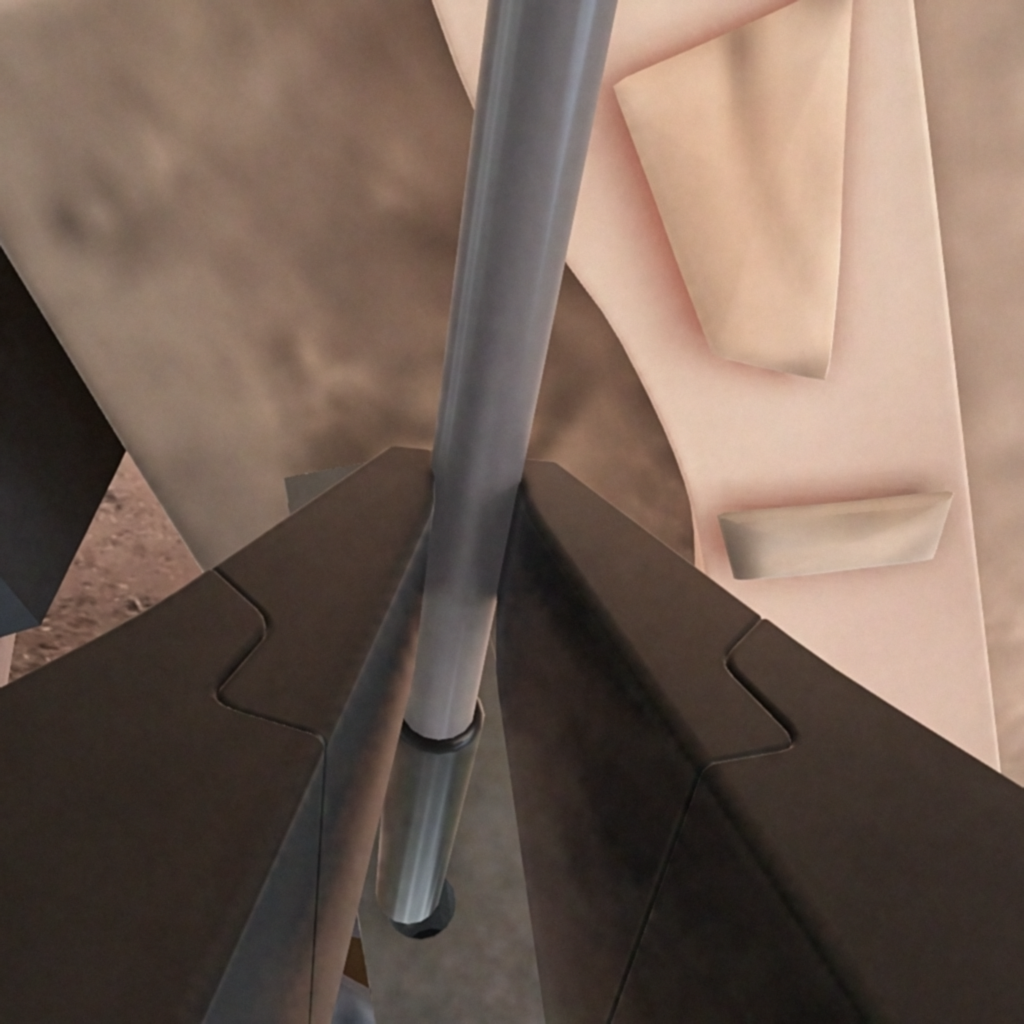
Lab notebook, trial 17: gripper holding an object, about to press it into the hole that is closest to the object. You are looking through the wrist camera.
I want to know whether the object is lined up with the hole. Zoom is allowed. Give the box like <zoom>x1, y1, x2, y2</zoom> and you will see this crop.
<zoom>270, 664, 630, 1024</zoom>
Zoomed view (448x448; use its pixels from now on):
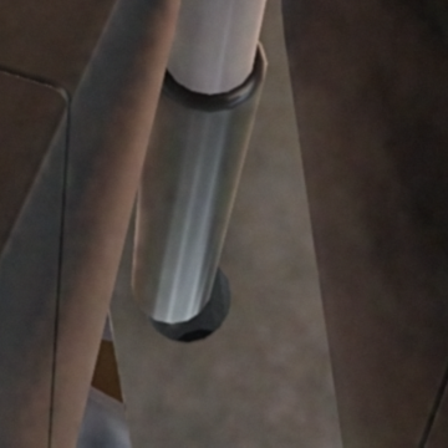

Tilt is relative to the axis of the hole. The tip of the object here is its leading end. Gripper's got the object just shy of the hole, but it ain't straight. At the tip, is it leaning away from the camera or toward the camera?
Toward

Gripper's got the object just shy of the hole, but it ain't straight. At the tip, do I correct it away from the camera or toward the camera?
Away

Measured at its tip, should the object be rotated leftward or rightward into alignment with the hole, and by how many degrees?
Rightward, 9°

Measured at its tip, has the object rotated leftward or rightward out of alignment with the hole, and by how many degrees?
Leftward, 9°

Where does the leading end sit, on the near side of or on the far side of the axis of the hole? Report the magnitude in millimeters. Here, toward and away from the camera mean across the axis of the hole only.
near side, 5.9 mm

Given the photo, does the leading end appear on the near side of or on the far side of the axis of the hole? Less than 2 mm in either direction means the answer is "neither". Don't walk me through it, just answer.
near side

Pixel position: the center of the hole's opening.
[188, 298]

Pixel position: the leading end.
[170, 290]

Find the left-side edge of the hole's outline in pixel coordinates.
[144, 308]

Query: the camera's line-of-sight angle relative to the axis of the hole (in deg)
20 degrees

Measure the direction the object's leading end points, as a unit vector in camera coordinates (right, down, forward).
[-0.14, 0.69, 0.71]

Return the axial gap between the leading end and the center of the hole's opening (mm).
20.1 mm

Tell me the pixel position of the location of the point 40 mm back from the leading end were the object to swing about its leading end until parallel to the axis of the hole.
[135, 121]

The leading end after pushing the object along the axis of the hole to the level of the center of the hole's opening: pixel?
[183, 351]

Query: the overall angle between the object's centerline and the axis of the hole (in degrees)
10 degrees
